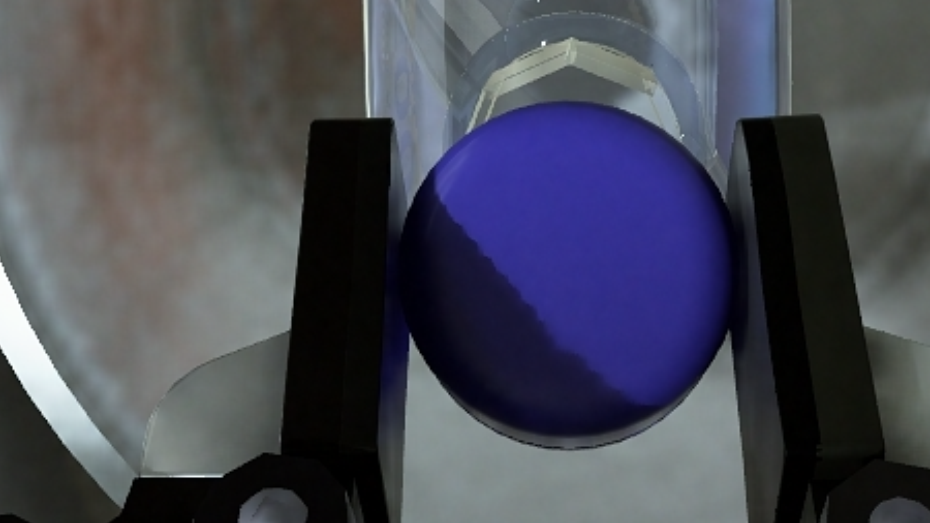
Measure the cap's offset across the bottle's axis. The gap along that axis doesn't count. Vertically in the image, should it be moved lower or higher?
Higher
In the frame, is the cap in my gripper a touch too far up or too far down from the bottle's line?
down
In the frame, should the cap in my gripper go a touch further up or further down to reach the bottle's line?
up
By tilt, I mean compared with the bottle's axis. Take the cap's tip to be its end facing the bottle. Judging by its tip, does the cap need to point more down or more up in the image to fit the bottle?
up
